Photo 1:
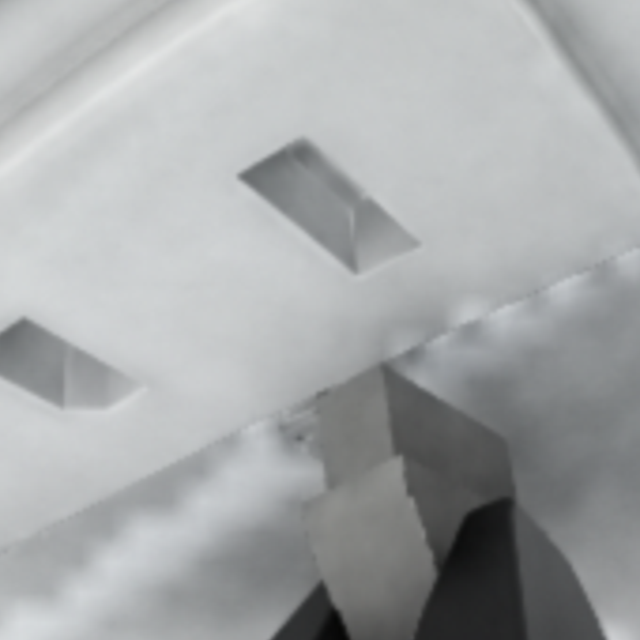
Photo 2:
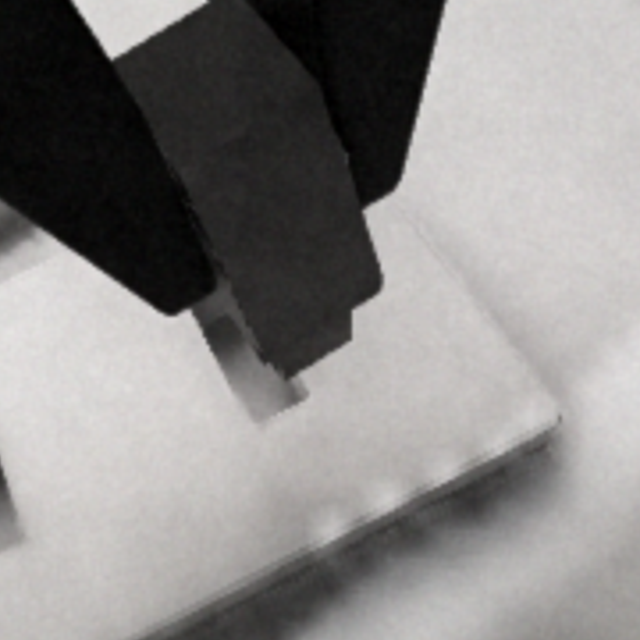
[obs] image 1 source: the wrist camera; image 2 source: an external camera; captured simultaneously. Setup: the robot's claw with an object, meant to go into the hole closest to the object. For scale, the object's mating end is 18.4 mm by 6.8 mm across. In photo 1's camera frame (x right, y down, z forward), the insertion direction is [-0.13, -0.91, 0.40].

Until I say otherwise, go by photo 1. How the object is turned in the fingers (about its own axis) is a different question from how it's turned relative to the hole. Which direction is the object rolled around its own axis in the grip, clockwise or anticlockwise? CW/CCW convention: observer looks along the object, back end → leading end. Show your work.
Across its leading end, its midline runs from [385, 434] to [448, 403]
Square in the fingers, that would run from [384, 434] to [448, 404]
So it's rolled about 2° anticlockwise
Answer: anticlockwise

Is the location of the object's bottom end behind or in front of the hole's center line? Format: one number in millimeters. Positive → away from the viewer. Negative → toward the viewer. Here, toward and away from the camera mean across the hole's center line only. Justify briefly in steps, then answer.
Photo 1: leading end at [416, 419], hole at [333, 212]
Photo 2: leading end at [259, 281], hole at [242, 343]
Let g be the gap along the axis, d the offset away from photo 1's camera, and s the offset to the right in photo 1
s ≈ 4.8 mm
In photo 1 it looks 18.2 mm out along the axis: 0.74 g + 0.67 d - 0.02 s = 18.2
In photo 2 it looks 4.7 mm out along the axis: 0.42 g - 0.85 d - 0.33 s = 4.7
Solving: g = 21.7 mm, d = 3.3 mm
Answer: +3.3

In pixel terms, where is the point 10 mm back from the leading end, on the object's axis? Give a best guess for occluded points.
[432, 524]

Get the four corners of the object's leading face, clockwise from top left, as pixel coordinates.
[315, 398], [380, 362], [506, 439], [445, 467]

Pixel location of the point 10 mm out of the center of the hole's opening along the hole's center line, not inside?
[343, 295]

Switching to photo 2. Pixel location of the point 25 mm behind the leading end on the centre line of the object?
[207, 81]

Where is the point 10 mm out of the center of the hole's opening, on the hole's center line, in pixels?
[229, 306]

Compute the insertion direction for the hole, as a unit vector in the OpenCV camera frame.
[0.23, 0.43, 0.88]

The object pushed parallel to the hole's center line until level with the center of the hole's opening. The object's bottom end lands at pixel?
[283, 370]

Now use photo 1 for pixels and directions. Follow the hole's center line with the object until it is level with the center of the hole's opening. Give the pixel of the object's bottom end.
[387, 229]

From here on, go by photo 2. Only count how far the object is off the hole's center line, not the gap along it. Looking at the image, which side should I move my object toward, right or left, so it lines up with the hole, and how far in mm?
Left, 3.5 mm

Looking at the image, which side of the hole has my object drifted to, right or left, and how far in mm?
Right, 3.5 mm
